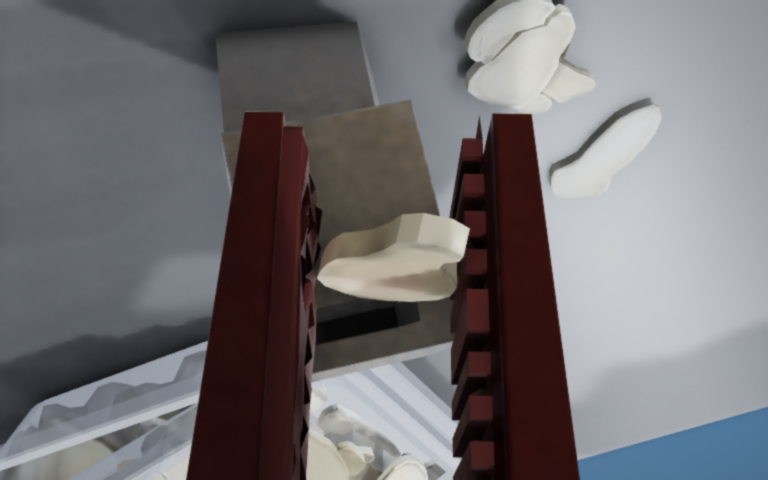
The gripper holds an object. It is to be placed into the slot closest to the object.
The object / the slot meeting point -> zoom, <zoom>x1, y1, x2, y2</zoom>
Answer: <zoom>280, 170, 540, 430</zoom>
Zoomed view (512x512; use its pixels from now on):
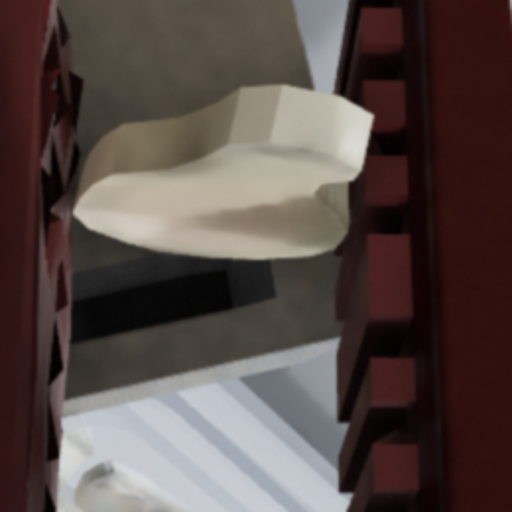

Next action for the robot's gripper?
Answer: Twist the object 19 deg anticlockwise, as seen from its rear end. Then guide it straight in.

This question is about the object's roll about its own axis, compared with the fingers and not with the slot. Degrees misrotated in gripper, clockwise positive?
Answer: +5°

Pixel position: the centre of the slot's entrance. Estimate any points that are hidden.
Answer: (157, 289)

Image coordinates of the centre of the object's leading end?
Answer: (195, 235)

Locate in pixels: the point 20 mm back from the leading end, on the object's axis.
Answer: (241, 176)

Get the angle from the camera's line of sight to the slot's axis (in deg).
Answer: 9

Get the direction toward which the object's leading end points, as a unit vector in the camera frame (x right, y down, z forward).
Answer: [-0.12, 0.21, 0.97]

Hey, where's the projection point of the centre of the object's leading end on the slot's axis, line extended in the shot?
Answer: (200, 240)

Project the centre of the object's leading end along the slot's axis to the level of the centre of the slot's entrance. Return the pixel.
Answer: (154, 285)

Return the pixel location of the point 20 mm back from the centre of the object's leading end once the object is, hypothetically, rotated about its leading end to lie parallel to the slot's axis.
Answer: (244, 178)

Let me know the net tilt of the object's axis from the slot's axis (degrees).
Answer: 0
